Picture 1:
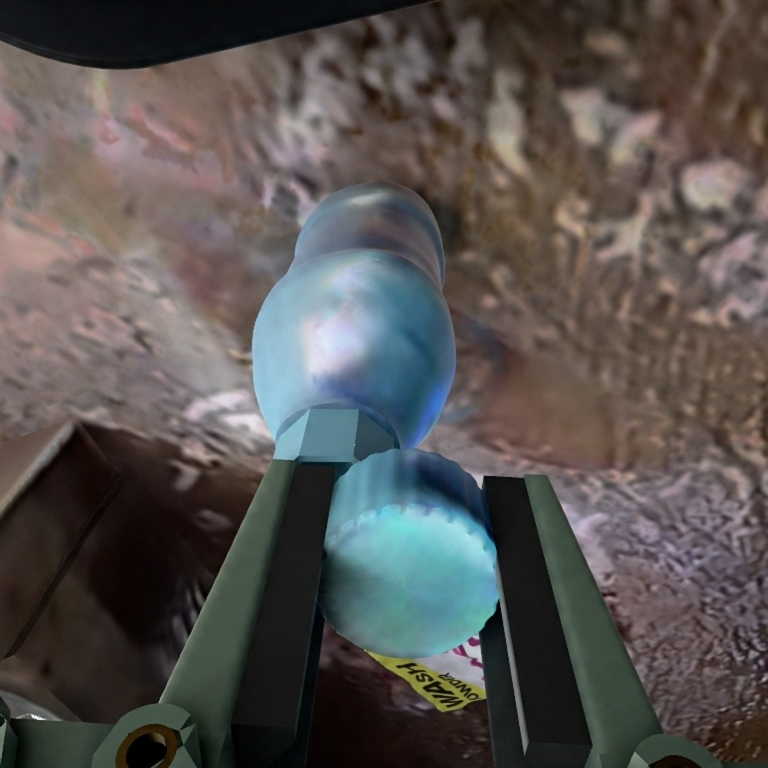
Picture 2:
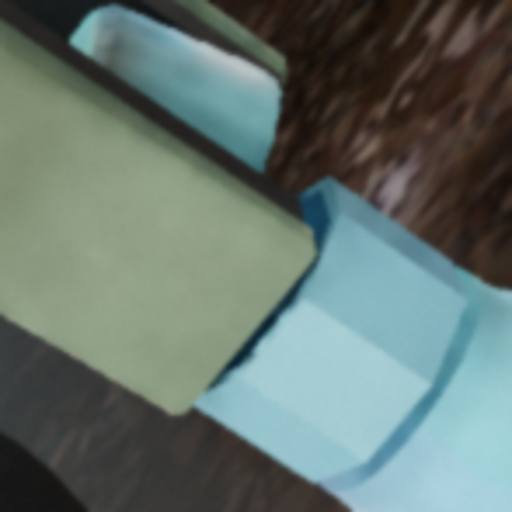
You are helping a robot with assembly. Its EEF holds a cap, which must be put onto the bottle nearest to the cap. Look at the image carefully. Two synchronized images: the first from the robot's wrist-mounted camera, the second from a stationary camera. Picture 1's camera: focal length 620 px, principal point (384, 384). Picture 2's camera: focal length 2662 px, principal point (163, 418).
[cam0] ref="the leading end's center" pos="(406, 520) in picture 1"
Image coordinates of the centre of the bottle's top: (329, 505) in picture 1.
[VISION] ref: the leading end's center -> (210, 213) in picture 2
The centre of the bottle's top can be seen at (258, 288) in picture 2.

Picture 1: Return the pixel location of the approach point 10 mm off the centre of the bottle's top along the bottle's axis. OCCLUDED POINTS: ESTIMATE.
(324, 542)
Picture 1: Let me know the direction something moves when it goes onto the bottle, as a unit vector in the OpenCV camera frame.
[0.03, -0.51, 0.86]
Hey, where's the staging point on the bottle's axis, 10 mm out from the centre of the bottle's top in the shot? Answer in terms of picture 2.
(178, 234)
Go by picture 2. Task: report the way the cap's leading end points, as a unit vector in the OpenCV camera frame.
[0.89, 0.40, 0.23]
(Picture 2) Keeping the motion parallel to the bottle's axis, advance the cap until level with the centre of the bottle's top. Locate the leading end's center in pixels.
(243, 236)
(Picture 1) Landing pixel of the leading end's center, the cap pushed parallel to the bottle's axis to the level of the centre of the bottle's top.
(406, 505)
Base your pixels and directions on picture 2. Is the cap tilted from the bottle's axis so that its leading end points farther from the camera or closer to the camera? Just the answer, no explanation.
closer
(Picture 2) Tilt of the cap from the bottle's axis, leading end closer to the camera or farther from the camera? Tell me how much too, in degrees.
closer, 3°
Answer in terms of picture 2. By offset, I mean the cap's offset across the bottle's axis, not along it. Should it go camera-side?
Yes.
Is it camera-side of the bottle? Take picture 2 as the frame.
No.
